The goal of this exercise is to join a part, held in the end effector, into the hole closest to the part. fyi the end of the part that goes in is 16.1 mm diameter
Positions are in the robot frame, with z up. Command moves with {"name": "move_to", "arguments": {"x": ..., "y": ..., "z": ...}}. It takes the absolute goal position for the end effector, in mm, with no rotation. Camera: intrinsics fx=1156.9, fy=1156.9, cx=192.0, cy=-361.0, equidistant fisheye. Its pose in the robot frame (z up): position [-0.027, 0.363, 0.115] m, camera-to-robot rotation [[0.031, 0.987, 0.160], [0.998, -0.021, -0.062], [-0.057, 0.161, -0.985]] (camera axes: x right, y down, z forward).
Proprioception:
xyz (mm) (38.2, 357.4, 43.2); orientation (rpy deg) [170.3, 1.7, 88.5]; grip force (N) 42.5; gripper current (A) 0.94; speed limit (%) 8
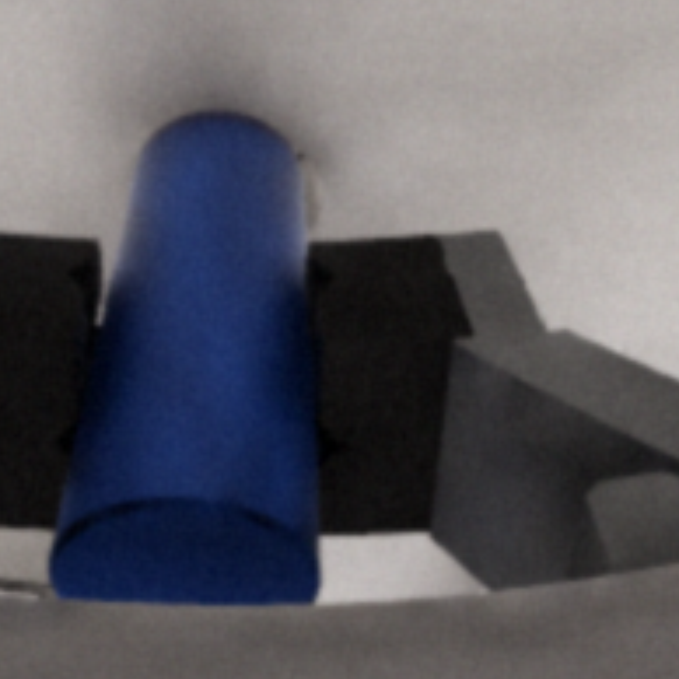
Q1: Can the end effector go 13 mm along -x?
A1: {"name": "move_to", "arguments": {"x": 25.2, "y": 357.4, "z": 43.2}}
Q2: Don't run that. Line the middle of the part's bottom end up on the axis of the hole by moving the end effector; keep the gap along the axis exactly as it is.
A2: {"name": "move_to", "arguments": {"x": 41.7, "y": 358.9, "z": 43.2}}
